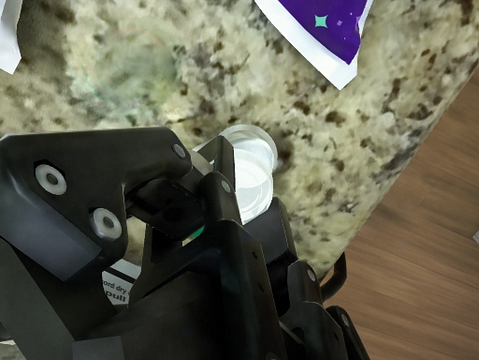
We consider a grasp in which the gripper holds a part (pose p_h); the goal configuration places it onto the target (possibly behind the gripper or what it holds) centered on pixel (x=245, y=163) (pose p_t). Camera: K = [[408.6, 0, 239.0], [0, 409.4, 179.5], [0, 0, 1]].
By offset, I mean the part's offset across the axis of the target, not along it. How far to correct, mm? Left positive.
-5.8 mm
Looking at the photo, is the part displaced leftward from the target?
Yes
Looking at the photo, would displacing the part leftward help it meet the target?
No
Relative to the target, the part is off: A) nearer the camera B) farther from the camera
A
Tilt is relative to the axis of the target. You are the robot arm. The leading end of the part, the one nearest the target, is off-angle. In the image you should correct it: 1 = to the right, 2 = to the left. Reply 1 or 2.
2
